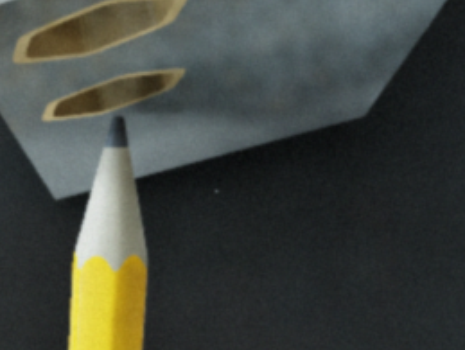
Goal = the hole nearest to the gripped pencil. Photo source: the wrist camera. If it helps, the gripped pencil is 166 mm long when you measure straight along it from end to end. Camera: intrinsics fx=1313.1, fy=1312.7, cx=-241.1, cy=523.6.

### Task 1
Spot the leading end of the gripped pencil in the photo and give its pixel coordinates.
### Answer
[118, 115]
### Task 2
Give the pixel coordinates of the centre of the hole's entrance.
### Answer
[111, 95]
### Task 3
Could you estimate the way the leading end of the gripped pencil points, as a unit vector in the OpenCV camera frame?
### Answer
[-0.03, -0.95, -0.32]
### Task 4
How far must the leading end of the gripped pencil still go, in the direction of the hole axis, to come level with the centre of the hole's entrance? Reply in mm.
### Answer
2 mm
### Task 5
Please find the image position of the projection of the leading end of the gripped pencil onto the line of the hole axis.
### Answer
[116, 116]
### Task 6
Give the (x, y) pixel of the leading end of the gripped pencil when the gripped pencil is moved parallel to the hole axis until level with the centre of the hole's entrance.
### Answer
[113, 94]
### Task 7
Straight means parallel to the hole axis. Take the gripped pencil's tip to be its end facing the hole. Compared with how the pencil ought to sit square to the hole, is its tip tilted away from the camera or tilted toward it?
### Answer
Toward it
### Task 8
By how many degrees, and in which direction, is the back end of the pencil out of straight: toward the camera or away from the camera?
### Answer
13°, away from the camera
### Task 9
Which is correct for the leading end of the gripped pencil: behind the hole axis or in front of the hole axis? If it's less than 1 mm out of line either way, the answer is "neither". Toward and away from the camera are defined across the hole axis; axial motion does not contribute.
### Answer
neither
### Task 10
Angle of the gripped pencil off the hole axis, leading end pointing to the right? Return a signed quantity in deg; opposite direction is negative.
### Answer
15
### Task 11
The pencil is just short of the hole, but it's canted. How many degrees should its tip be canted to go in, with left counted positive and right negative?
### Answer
+15°
